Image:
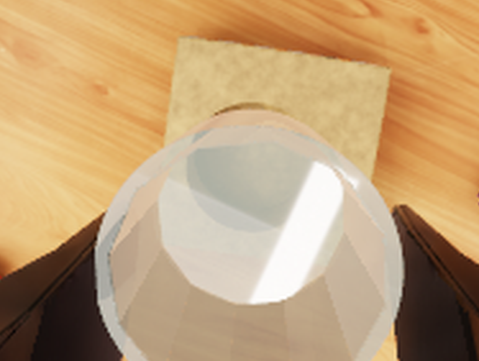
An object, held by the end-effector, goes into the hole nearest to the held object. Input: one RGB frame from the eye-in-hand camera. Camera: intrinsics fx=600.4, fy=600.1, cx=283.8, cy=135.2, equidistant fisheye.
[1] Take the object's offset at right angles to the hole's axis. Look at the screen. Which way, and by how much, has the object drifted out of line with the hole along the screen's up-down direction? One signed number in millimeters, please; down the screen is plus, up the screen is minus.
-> -11 mm
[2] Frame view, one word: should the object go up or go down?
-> down
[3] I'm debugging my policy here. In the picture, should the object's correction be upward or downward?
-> Downward
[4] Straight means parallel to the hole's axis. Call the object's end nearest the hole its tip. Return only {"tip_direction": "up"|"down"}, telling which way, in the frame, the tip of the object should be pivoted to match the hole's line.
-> {"tip_direction": "up"}
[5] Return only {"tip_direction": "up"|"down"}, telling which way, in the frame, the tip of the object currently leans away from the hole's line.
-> {"tip_direction": "down"}
